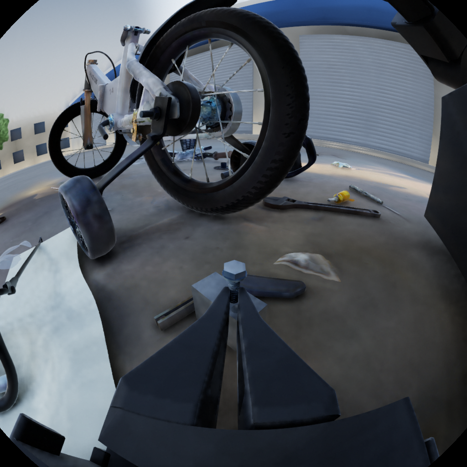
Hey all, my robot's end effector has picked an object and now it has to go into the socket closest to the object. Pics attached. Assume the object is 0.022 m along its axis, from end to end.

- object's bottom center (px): (233, 299)
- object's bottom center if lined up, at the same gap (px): (236, 289)

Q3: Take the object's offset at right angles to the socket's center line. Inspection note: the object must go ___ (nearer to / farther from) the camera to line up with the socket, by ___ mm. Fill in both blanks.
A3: Farther from, 8.1 mm

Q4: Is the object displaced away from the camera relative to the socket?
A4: No

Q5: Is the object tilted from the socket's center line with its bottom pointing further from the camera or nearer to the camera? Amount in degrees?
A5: 1° nearer
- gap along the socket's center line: 16.6 mm

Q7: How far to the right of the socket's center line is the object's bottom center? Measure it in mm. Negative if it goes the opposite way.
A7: -1.6

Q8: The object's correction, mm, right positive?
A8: 1.6 mm
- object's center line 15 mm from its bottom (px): (234, 277)
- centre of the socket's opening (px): (236, 309)
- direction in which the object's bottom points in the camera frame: [-0.02, 0.89, 0.45]
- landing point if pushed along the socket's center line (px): (233, 319)
